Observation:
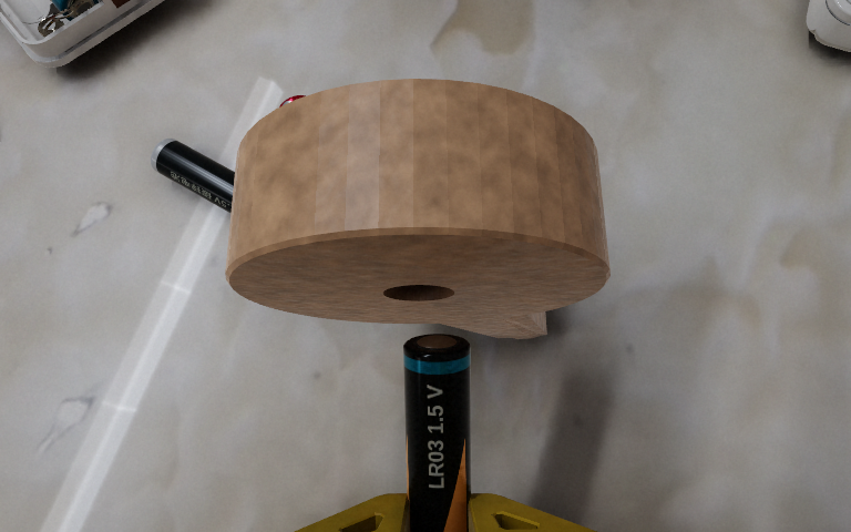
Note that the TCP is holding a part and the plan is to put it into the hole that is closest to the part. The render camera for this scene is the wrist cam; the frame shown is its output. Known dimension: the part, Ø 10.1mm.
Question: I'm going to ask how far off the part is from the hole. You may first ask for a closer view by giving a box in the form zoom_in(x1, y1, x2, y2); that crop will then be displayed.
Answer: zoom_in(310, 182, 660, 532)
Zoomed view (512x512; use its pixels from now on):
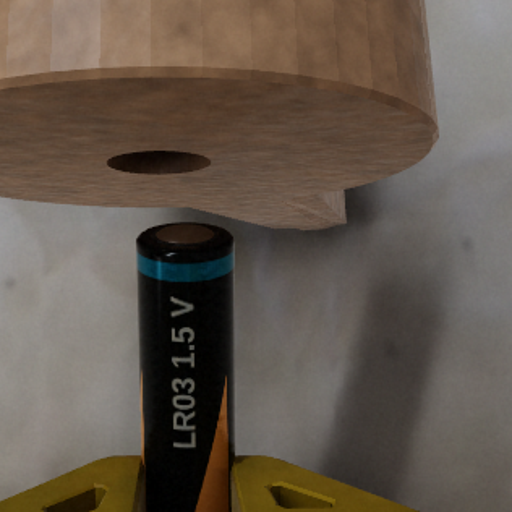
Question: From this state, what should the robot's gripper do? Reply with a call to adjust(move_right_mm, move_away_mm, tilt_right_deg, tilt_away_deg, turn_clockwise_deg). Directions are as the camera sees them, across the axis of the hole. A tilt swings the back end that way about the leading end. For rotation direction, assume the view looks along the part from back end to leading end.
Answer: adjust(-2.6, -1.0, 0, -26, 0)
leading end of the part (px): (184, 231)
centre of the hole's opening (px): (158, 163)
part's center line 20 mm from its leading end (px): (187, 411)
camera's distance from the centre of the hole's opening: 8.1 cm
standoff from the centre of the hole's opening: 7 mm
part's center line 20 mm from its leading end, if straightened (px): (187, 440)
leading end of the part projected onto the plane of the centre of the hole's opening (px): (184, 165)
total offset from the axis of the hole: 3 mm
